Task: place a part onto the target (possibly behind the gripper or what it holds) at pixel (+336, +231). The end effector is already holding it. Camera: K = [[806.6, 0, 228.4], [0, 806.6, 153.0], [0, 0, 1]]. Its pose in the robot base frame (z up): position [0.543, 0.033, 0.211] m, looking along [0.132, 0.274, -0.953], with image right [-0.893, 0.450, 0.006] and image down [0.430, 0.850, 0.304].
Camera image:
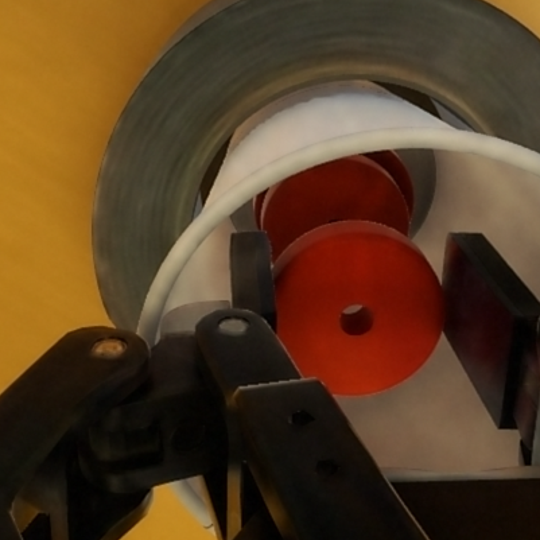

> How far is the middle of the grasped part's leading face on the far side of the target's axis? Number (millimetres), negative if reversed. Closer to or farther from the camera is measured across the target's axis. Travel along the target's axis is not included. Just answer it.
2.1
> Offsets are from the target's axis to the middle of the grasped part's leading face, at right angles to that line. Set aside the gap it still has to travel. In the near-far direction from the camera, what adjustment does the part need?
Move it nearer the camera.
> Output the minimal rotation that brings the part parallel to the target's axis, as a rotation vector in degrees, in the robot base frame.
[-1, 1, 0]
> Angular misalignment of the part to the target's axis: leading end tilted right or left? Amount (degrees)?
left, 1°
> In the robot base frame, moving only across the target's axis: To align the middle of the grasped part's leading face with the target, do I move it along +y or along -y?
-y
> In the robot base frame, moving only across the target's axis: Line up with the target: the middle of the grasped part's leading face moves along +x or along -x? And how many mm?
-x, 2.3 mm
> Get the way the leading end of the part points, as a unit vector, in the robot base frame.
[0.02, 0.01, -1.00]
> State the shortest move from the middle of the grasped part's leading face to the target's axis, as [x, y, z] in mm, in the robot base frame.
[-2.3, -1.8, 0.0]
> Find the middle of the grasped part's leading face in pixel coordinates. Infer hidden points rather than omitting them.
[348, 298]
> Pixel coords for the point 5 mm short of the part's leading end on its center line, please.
[352, 309]
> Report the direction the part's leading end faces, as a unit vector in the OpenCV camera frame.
[-0.02, -0.28, 0.96]
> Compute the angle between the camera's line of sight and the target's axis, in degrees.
25°
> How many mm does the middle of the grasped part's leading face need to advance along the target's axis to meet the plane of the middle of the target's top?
29.9 mm
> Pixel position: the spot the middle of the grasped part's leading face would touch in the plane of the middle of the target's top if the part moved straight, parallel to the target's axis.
[331, 241]
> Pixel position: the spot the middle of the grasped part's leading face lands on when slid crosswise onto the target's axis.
[355, 287]
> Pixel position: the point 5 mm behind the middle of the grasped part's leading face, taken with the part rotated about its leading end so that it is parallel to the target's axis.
[352, 309]
